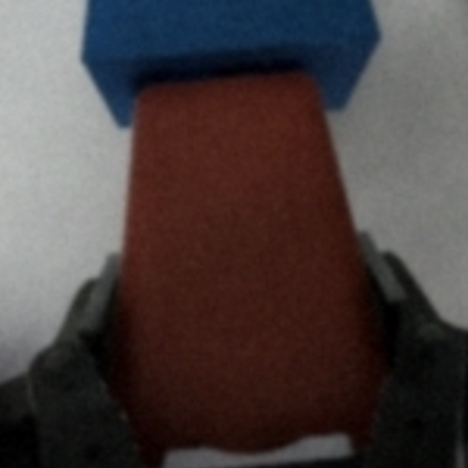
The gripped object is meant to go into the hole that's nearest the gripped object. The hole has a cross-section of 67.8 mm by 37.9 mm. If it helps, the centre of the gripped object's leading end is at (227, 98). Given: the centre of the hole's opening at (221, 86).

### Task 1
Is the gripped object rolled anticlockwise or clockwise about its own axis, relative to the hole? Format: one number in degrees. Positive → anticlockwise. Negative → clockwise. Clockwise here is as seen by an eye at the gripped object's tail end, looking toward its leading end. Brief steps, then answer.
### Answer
Across its leading end, its midline runs from (149, 105) to (304, 91)
Matched to the hole, that would run from (149, 104) to (304, 92)
So it's rolled about 1° anticlockwise
Answer: +1

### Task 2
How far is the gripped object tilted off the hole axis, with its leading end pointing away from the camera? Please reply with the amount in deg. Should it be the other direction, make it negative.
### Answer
+14

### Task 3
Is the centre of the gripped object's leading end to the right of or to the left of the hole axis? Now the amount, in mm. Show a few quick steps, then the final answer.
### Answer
Leading end at (227, 98), hole at (221, 86)
Gap along the axis ≈ 6.9 mm
Pushed straight in, it lands at (226, 81)
Its miss has a component of 5.6 px to the right
Scale that way ≈ 2.61 px/mm
Offset = 5.6 / 2.61 = 2.1 mm
Answer: right, 2.1 mm
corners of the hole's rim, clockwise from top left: (124, 72), (314, 58), (302, 98), (140, 111)
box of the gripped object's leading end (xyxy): [143, 67, 307, 127]
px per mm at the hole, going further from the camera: 1.0
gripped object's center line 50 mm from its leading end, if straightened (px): (239, 251)
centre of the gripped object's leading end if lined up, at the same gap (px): (222, 103)
